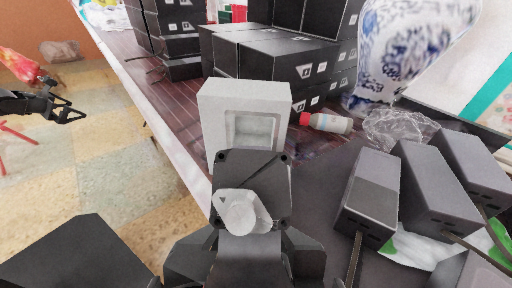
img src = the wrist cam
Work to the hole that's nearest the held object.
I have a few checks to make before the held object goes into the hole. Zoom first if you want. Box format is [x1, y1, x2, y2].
[210, 70, 330, 190]
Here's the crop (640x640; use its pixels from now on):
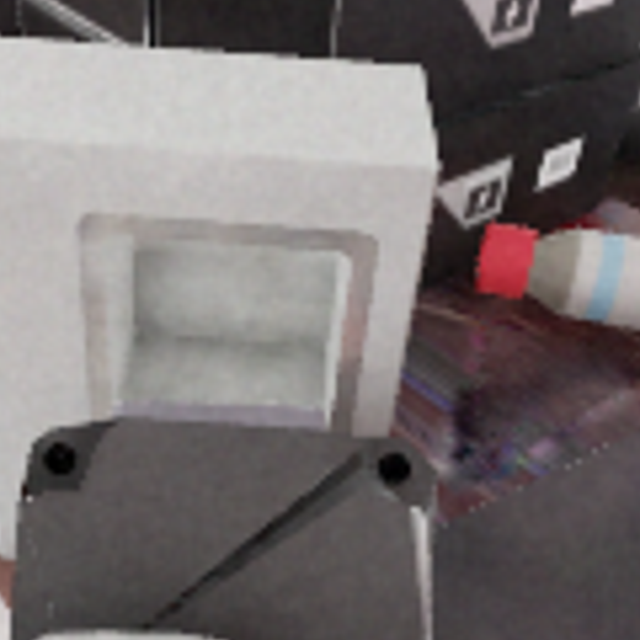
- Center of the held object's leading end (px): (217,466)
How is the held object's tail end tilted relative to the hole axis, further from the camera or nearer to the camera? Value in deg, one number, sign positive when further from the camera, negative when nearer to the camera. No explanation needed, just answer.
5
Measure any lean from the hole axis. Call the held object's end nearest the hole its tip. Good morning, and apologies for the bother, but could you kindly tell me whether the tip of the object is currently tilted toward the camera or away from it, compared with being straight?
Toward
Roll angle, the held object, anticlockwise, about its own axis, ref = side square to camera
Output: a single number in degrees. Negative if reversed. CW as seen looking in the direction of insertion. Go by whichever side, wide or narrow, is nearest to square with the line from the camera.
-1
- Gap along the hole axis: 8.7 mm
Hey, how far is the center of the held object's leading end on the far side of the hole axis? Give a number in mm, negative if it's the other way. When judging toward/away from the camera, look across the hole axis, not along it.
33.0
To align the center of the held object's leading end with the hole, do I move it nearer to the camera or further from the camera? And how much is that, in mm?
33.0 mm nearer
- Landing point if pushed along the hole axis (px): (220,443)
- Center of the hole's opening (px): (223,342)
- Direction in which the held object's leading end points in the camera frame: [0.00, -0.71, 0.71]
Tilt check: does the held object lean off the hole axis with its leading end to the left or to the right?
Left
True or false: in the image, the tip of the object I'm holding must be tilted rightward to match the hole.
True
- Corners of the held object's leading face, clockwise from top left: (114,395), (325,402), (307,528), (122,522)
